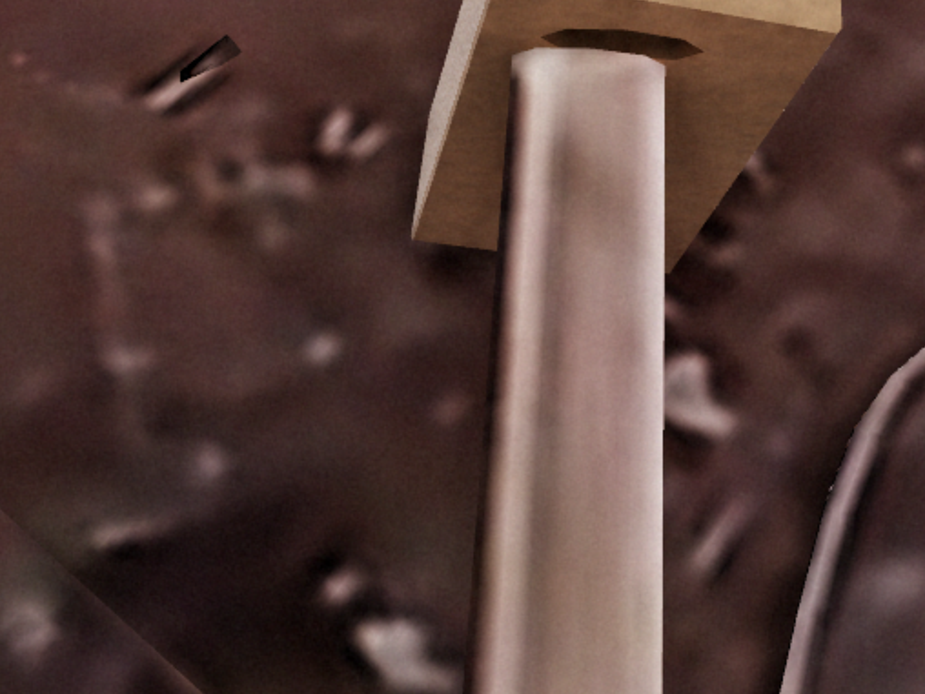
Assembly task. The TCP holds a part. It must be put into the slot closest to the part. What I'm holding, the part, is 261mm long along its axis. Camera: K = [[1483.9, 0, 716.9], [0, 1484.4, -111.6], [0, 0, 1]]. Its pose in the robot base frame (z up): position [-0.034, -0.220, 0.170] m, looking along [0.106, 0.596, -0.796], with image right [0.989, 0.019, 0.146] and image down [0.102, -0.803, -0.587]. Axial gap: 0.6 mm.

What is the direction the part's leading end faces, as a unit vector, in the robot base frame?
[-0.03, 1.00, -0.02]
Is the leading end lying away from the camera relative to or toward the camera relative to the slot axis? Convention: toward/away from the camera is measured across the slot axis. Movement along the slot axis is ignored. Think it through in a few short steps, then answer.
Leading end at [589, 60], slot at [622, 44]
Gap along the axis ≈ 0.6 mm
Pushed straight in, it lands at [589, 54]
Its miss has a component of 12.1 px away from the camera
Scale that way ≈ 5.55 px/mm
Offset = 12.1 / 5.55 = 2.2 mm
So: away
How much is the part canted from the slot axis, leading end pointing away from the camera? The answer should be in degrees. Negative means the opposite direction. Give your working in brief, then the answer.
If it were straight, the part would be seen about 60° from end-on
It's seen about 59° from end-on
Its tail end leans 60 - 59 = 1° toward the camera, so its leading end points away from the camera
So: 1
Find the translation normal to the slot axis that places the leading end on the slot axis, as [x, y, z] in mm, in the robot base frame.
[2.8, 0.0, 2.3]
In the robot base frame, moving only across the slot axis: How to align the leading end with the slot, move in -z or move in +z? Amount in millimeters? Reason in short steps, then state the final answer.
Move right ≈ 2.9 mm, along [1.00, 0.00, 0.05]
Move away from the camera ≈ -2.2 mm, along [0.05, 0.00, -1.00]
z: 2.9 × 0.05 + -2.2 × -1.0 = 2.3 mm
So: +z, 2.3 mm
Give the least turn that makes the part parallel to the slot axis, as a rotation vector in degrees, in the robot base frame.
[1, 0, -2]
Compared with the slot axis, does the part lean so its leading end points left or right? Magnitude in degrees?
left, 2°
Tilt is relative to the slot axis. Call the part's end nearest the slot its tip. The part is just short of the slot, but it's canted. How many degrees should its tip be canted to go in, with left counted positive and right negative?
-2°
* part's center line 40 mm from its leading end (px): [570, 520]
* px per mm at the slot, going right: 11.0
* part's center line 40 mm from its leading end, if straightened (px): [551, 522]
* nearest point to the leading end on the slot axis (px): [622, 50]
